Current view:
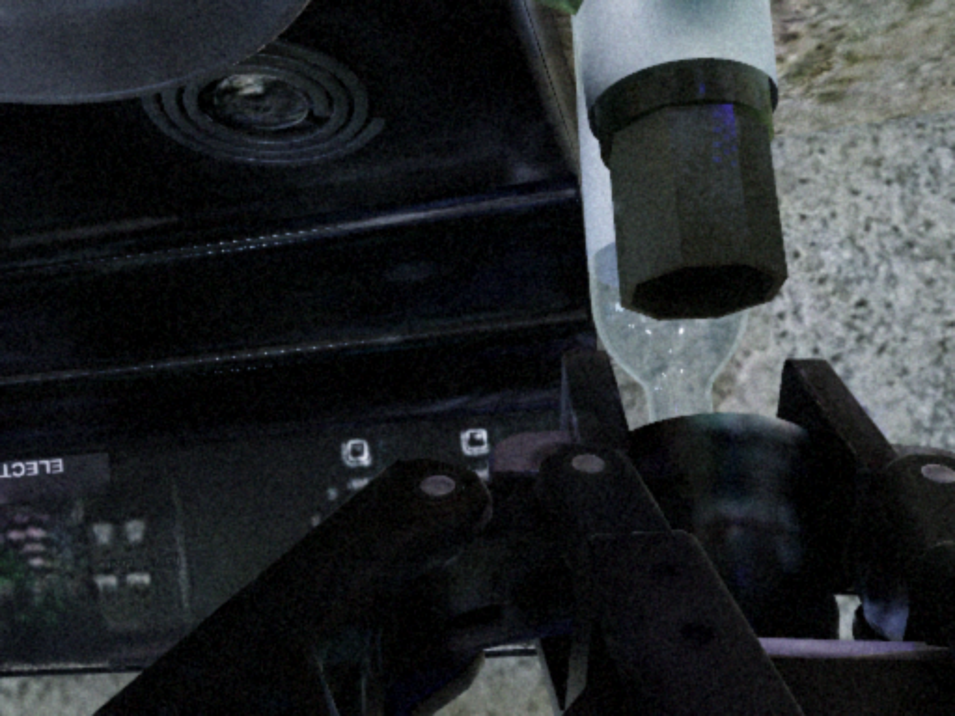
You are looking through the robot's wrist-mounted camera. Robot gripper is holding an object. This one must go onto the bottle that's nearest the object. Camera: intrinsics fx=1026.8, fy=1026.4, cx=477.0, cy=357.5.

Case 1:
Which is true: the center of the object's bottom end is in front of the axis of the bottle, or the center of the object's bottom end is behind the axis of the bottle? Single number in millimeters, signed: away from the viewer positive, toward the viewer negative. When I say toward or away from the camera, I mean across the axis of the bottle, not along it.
6.1
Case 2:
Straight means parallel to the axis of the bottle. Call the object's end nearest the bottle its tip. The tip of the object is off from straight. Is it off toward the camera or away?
away
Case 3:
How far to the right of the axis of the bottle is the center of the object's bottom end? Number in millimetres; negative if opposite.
-1.4
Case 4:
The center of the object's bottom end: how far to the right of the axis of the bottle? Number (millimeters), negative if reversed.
-1.4
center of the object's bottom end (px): (709, 454)
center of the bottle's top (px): (701, 292)
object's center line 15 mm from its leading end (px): (717, 550)
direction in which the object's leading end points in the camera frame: [0.02, -0.89, 0.46]
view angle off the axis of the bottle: 69°
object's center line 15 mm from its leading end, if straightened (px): (720, 553)
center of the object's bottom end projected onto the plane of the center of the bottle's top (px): (694, 307)
